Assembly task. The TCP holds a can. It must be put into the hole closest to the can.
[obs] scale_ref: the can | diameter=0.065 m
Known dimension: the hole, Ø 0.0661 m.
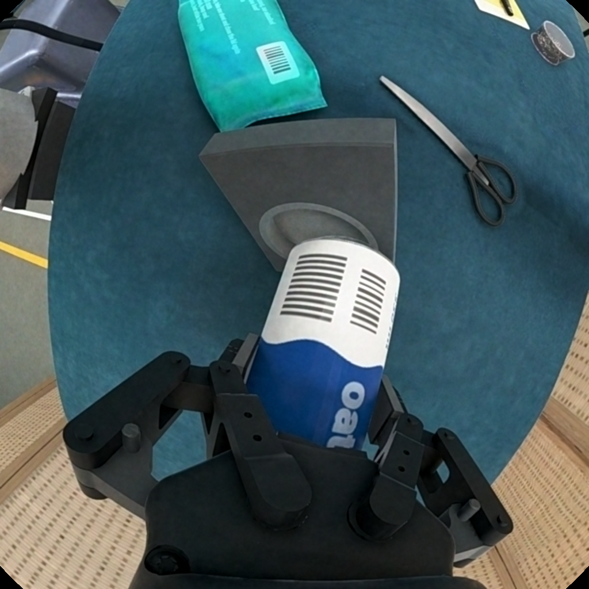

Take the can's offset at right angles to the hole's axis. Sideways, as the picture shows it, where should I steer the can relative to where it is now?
Further left
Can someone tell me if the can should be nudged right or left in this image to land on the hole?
It should be nudged left.
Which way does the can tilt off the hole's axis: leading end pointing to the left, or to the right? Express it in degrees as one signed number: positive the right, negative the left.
1
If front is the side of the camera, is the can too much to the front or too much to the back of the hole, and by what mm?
Too much to the front, 4 mm.
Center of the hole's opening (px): (317, 244)
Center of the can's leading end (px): (346, 260)
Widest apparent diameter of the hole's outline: 107 px
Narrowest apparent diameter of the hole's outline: 56 px
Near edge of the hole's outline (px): (322, 211)
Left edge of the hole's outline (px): (266, 231)
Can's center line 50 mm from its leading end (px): (325, 342)
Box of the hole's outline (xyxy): [266, 208, 370, 270]
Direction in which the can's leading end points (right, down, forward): [0.29, -0.89, 0.34]
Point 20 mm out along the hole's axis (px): (308, 272)
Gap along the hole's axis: 8 mm
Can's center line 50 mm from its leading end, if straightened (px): (326, 342)
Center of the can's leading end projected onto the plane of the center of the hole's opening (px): (349, 248)
